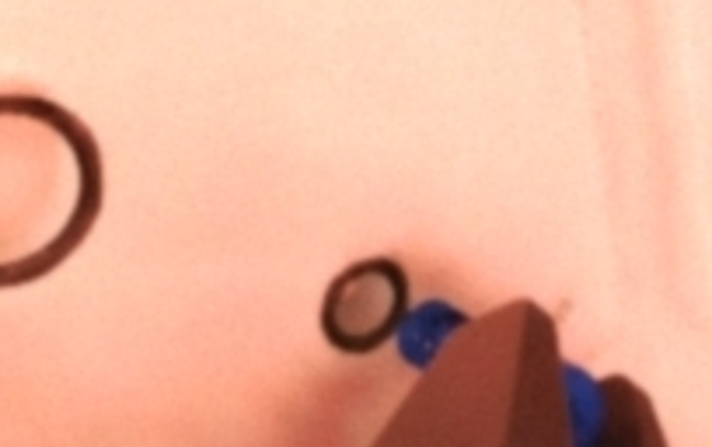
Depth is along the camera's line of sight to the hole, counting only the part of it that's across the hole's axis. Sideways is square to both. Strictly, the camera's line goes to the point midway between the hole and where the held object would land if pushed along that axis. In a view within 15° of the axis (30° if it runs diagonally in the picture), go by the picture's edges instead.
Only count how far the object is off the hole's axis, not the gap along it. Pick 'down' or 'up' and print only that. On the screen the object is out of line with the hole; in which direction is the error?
up

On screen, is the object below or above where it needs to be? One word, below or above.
above

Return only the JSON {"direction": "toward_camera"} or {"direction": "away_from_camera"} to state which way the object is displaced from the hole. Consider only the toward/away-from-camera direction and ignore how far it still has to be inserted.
{"direction": "toward_camera"}
